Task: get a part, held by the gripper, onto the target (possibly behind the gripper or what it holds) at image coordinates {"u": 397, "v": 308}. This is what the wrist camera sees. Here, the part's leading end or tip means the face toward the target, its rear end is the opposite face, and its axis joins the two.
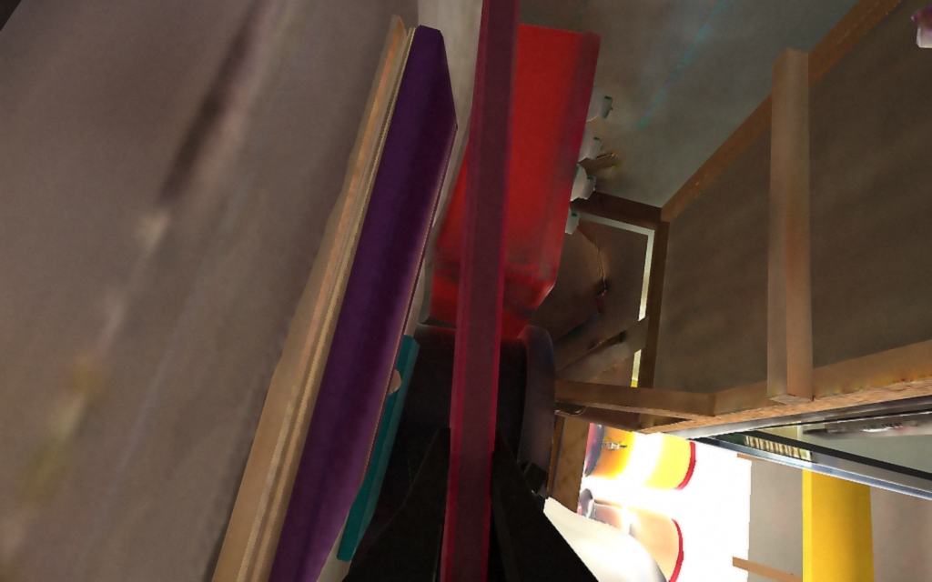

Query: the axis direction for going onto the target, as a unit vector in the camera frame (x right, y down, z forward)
[-0.97, -0.25, -0.01]

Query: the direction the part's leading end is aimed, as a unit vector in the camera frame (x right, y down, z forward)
[-1.00, -0.07, -0.02]

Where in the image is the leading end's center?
(457, 326)

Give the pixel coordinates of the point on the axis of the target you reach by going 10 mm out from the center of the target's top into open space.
(419, 313)

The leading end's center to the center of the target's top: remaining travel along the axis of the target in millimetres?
28.1 mm

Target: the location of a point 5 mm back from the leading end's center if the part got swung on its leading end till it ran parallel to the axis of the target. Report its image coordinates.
(470, 329)

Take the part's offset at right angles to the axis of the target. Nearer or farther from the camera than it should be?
nearer

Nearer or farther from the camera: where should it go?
farther

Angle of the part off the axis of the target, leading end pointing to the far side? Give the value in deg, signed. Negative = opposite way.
0

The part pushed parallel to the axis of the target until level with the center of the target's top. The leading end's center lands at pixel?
(387, 308)

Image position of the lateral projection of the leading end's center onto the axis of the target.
(457, 323)

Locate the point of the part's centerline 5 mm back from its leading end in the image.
(470, 327)

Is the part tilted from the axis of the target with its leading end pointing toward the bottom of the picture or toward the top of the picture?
down

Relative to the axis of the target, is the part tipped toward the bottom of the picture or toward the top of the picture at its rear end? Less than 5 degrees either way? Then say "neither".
up
